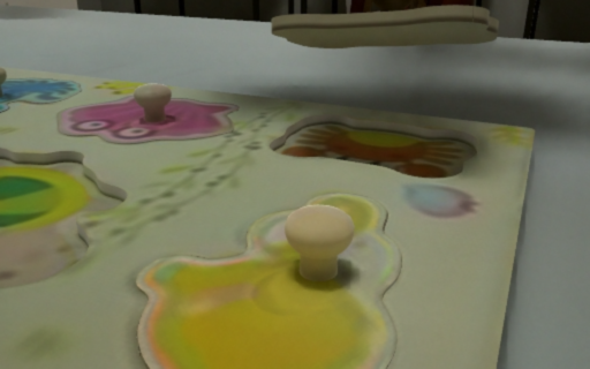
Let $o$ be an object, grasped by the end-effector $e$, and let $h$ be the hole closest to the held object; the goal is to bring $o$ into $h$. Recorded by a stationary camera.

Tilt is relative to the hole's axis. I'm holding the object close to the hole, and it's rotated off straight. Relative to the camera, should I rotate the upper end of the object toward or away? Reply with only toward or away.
toward
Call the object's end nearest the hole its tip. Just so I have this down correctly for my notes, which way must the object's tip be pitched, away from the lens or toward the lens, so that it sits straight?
Away
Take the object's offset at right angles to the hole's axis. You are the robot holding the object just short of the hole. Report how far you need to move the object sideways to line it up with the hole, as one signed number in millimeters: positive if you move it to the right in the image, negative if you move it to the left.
-1.0 mm
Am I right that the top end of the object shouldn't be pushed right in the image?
No
